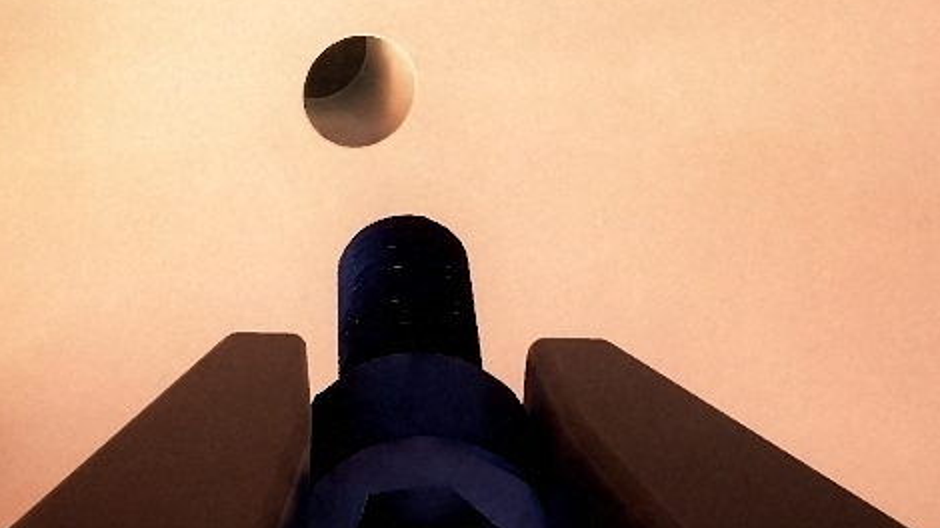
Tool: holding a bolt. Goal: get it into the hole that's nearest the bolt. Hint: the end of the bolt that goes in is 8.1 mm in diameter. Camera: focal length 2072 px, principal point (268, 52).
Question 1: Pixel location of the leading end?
(403, 268)
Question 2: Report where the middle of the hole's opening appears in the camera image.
(360, 91)
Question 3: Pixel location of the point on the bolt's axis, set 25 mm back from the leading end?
(420, 506)
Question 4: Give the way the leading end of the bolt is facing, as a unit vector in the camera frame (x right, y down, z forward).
[0.03, -0.38, 0.92]
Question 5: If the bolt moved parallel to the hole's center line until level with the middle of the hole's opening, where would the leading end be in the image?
(267, 105)
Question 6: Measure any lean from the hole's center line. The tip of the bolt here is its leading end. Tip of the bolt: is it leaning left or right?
Right.
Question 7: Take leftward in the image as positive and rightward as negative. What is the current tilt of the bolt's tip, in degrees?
-15°
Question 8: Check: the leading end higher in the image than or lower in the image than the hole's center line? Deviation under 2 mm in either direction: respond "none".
none
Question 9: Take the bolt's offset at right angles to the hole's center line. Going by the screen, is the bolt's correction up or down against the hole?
The correction is up on the screen.
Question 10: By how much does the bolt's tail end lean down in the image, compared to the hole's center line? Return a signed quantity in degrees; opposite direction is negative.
7
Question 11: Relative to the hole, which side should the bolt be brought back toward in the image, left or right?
Right
